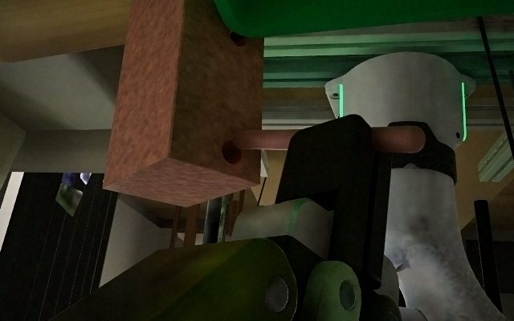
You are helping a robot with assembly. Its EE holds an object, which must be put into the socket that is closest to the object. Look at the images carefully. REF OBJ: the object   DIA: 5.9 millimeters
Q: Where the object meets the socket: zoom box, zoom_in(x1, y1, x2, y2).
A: zoom_in(200, 70, 310, 180)
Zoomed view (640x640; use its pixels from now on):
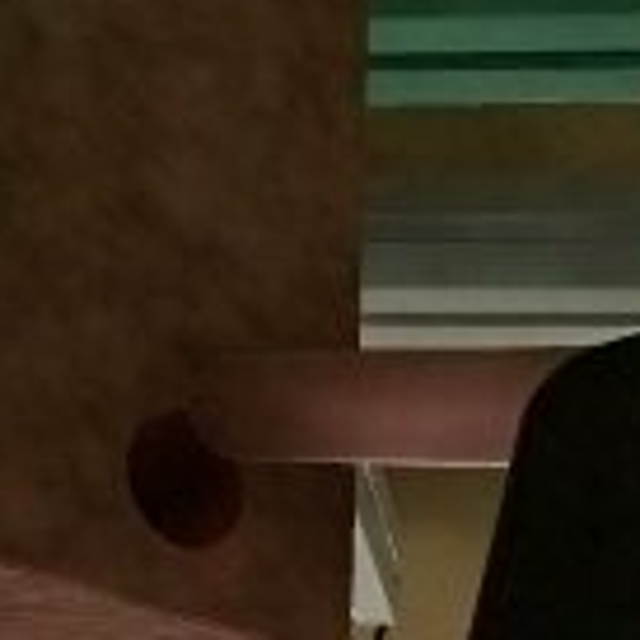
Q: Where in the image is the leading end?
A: [219, 407]
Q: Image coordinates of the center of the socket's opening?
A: [185, 479]
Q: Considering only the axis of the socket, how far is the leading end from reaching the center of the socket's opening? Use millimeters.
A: 1.3 mm
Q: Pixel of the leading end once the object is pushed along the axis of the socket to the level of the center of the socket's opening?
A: [204, 414]
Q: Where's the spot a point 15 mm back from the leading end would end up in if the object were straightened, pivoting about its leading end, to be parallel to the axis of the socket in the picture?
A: [398, 328]
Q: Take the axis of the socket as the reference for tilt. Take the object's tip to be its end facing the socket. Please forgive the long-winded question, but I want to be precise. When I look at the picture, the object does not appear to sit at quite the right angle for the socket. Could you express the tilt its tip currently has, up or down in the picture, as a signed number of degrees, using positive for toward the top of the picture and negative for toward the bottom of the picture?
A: +14.2°
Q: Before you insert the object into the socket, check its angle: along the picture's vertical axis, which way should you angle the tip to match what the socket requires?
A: Down
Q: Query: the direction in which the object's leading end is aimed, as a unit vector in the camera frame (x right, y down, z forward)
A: [-0.64, -0.03, 0.76]
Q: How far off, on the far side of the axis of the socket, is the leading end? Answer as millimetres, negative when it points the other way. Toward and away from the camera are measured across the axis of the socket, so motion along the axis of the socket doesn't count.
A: 3.3
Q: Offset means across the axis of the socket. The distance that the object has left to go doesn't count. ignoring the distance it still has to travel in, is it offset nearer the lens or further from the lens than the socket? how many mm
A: further from the lens, 3.3 mm
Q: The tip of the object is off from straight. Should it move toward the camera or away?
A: toward
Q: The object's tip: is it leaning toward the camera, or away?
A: away
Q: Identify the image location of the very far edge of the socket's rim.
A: [235, 457]
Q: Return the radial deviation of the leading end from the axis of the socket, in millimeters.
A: 4.5
